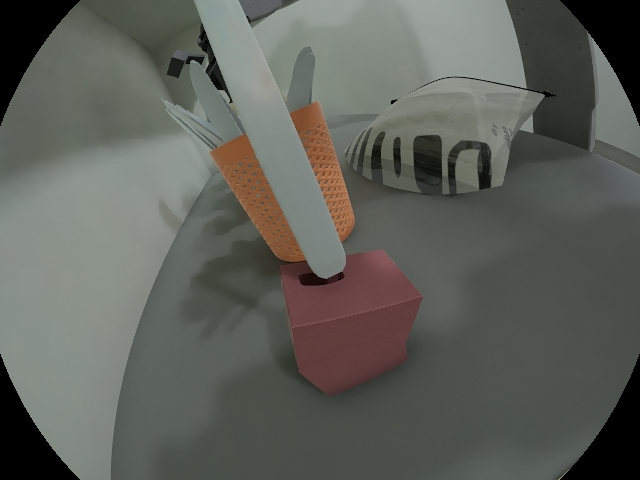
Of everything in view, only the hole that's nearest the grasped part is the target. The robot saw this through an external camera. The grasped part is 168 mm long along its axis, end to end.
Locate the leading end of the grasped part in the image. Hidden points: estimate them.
[333, 272]
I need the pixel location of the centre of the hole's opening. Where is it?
[322, 277]
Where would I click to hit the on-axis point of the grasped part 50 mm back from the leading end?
[265, 117]
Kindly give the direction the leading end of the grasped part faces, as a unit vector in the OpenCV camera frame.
[0.33, 0.77, 0.55]
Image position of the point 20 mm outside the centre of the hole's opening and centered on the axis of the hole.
[322, 227]
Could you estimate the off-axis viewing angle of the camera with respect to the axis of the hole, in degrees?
51.0°
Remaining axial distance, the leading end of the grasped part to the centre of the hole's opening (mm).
6.2 mm
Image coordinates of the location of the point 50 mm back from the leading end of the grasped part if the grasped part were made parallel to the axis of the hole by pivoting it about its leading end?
[335, 103]
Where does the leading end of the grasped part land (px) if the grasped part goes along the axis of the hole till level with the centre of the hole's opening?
[332, 287]
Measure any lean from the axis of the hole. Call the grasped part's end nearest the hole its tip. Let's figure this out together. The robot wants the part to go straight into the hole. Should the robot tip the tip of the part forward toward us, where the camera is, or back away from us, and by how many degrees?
Forward toward us, 6.7 degrees.
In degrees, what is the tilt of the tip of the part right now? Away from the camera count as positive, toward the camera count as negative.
+6.7°
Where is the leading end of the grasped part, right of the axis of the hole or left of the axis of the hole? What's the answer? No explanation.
right
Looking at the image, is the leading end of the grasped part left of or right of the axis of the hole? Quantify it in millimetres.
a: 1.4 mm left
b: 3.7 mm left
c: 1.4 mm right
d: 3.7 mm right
d
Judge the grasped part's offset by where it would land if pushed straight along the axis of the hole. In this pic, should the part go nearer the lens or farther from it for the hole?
Farther
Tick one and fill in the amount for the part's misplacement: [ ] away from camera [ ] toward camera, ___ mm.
Toward camera, 5.0 mm
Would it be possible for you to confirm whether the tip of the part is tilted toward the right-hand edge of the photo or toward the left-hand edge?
It is tilted toward the right-hand edge.
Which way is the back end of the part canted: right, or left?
It's canted left.
